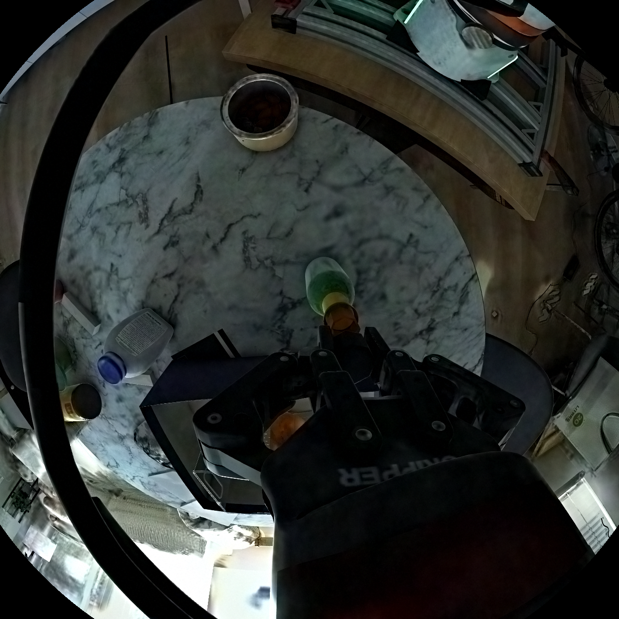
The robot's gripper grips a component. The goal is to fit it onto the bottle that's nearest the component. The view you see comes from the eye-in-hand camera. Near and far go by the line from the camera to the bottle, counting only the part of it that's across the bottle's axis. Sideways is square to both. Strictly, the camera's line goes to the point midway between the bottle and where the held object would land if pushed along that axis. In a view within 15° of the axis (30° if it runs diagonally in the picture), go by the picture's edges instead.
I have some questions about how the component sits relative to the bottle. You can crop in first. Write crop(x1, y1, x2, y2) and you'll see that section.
crop(290, 290, 390, 390)
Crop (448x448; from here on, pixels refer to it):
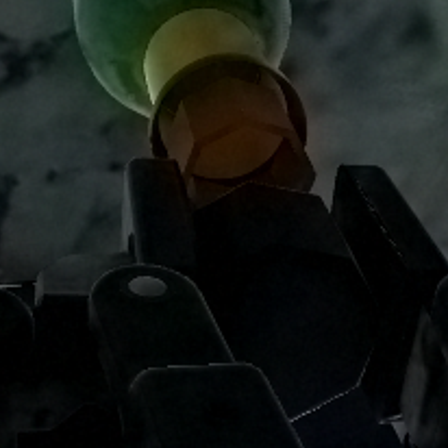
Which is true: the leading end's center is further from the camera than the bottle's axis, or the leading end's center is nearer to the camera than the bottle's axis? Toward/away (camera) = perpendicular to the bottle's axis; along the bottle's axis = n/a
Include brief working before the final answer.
Leading end at (255, 262), bottle at (247, 182)
Gap along the axis ≈ 19.2 mm
Pushed straight on, it lands at (235, 202)
Its miss has a component of 14.5 px further from the camera
Scale that way ≈ 5.69 px/mm
Offset = 14.5 / 5.69 = 2.5 mm
Answer: further
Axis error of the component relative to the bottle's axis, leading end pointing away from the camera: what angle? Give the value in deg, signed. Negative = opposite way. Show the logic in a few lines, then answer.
If it were straight, the component would be seen about 31° from end-on
It's seen about 30° from end-on
Its rear end leans 31 - 30 = 1° nearer to the camera, so its leading end points further from the camera
Answer: 1
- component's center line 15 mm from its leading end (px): (274, 316)
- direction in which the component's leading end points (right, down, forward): [-0.04, -0.34, 0.94]
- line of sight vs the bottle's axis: 27°
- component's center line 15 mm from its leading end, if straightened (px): (274, 317)
